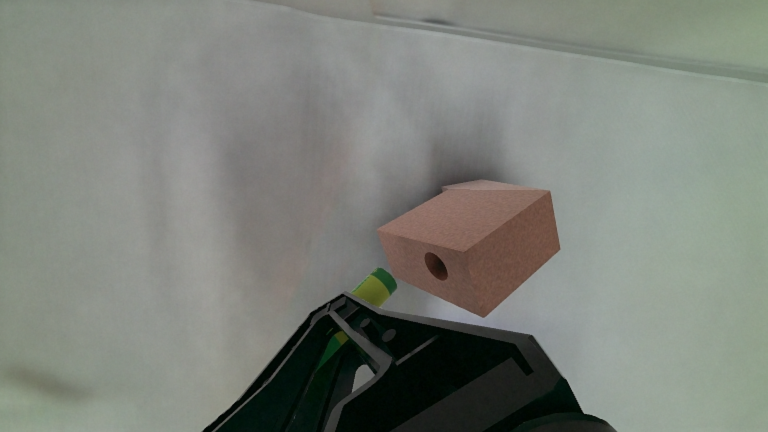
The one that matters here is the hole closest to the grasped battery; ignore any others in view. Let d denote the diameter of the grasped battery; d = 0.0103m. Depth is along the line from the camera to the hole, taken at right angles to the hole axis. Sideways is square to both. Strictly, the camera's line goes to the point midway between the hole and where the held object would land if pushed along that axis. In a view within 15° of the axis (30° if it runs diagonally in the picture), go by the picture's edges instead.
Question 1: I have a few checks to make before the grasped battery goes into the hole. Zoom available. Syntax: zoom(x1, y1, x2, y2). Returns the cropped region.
zoom(340, 210, 470, 340)
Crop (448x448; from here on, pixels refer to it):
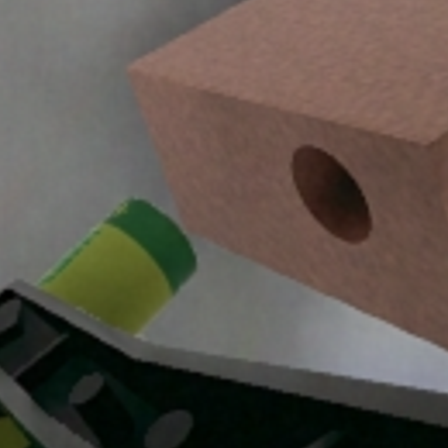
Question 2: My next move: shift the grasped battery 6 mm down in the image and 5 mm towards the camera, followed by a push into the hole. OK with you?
Not yet. Tilt the grasped battery's rear end 11 deg up in the image, pivoting on its leading end. Then make that move, and slide it straight in.
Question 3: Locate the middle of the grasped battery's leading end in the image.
(168, 227)
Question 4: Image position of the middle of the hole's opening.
(329, 194)
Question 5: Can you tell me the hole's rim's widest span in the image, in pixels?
114 px
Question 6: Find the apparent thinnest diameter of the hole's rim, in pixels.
55 px
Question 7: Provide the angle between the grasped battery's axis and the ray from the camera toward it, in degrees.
68 deg
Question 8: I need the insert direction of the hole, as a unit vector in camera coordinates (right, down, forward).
[0.79, -0.42, 0.45]
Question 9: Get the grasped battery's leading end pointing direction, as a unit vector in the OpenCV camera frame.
[0.67, -0.57, 0.48]
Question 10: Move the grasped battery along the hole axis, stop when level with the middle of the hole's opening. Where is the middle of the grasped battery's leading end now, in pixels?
(277, 155)
